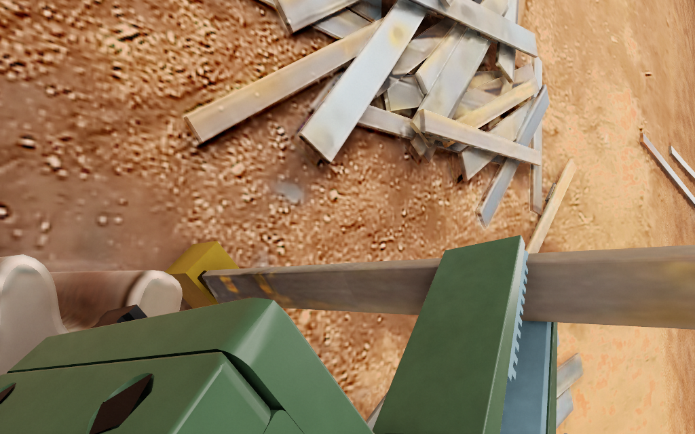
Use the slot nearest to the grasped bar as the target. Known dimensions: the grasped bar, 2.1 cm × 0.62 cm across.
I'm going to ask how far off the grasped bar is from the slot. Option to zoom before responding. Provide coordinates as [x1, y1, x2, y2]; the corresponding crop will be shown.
[170, 240, 300, 370]
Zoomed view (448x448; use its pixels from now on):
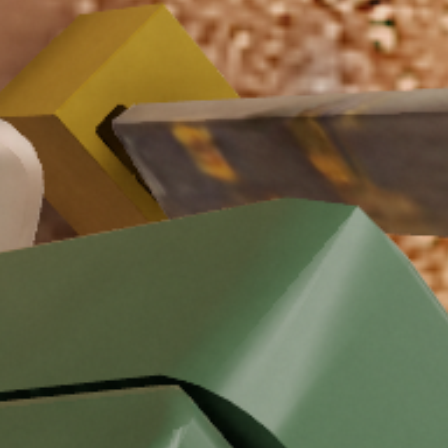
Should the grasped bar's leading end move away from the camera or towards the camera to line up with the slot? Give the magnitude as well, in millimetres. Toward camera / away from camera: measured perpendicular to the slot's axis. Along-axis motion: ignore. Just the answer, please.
towards, 0.6 mm
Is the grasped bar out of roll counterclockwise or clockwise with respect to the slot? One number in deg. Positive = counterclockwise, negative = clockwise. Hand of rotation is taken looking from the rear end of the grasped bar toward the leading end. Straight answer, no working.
-9.7
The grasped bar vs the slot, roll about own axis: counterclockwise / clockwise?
clockwise
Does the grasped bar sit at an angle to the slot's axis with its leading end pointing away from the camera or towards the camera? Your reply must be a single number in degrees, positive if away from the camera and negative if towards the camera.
1.4
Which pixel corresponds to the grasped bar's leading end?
(155, 163)
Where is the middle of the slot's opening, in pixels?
(147, 161)
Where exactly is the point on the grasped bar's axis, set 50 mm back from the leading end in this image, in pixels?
(326, 164)
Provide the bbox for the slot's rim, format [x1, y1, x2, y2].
[93, 101, 198, 221]
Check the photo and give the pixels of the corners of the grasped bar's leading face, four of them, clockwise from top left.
(109, 123), (138, 101), (199, 203), (172, 225)
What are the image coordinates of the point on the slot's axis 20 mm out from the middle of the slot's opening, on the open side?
(211, 161)
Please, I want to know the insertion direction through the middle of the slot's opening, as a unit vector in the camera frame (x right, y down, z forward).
[-0.72, 0.11, 0.69]
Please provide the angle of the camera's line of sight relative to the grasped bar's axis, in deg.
28.8°
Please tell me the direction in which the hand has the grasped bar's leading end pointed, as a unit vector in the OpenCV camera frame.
[-0.70, 0.11, 0.70]
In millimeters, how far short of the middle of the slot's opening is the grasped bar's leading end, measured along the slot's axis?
1.8 mm
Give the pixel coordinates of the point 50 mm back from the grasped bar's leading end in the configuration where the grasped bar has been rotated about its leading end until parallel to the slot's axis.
(333, 163)
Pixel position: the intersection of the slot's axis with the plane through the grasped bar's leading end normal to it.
(152, 161)
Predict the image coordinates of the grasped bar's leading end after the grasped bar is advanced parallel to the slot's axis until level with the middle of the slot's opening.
(149, 163)
